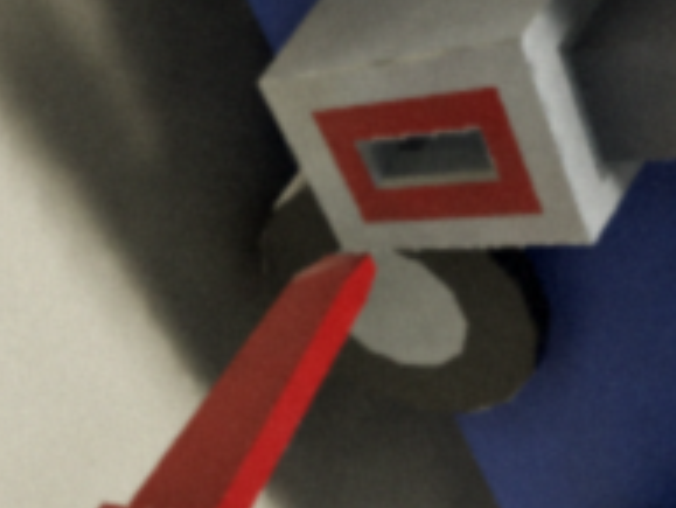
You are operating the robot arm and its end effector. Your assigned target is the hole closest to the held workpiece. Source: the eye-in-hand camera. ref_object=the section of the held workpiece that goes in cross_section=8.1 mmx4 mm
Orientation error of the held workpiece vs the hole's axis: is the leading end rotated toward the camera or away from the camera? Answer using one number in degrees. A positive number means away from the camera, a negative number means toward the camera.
0
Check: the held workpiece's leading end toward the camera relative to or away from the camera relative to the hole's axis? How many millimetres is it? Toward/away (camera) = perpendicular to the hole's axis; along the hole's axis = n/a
8.9 mm away
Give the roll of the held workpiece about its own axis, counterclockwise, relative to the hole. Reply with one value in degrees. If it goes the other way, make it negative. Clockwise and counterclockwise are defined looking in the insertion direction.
2
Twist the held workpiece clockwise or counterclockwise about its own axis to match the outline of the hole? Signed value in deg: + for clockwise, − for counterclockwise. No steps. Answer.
2
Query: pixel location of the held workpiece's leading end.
(351, 261)
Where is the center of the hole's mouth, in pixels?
(424, 161)
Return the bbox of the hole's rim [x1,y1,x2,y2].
[359, 132, 494, 187]
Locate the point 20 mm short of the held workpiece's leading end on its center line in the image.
(248, 404)
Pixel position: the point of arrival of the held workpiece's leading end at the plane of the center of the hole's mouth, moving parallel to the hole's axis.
(386, 211)
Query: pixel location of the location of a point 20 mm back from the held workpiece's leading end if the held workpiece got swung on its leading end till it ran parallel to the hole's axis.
(249, 405)
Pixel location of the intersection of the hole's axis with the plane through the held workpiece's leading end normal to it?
(387, 214)
